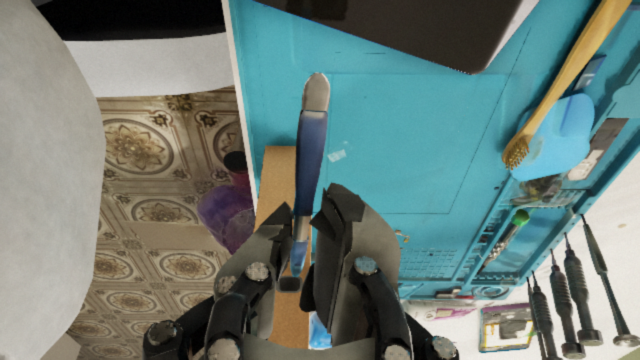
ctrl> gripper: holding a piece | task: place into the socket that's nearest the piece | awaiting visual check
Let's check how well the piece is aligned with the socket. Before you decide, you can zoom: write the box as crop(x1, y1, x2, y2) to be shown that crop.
crop(260, 220, 360, 320)
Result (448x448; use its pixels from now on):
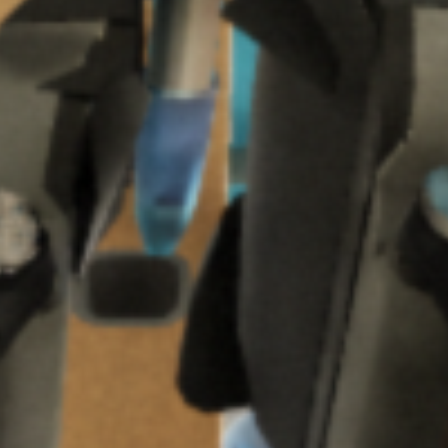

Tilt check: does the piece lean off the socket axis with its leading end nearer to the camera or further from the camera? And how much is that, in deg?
7.0° further

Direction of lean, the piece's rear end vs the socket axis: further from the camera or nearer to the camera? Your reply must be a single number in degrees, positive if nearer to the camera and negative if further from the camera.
7.0

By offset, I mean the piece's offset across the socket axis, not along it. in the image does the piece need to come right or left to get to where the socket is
left

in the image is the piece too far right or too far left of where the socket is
too far right

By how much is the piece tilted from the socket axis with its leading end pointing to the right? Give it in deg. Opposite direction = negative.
-3.2

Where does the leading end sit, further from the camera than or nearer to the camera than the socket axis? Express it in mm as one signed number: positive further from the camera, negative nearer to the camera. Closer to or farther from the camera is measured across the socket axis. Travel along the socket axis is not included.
1.2

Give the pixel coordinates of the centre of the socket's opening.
(131, 287)

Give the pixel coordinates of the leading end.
(159, 250)

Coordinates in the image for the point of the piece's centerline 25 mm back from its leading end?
(168, 170)

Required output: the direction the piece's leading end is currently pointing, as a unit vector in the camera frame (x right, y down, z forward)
[-0.09, 0.57, 0.82]

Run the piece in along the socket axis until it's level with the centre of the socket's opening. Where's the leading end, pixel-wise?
(160, 277)

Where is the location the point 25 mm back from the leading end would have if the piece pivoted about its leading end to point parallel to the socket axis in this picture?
(155, 147)

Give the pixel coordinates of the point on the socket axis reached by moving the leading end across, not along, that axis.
(129, 260)
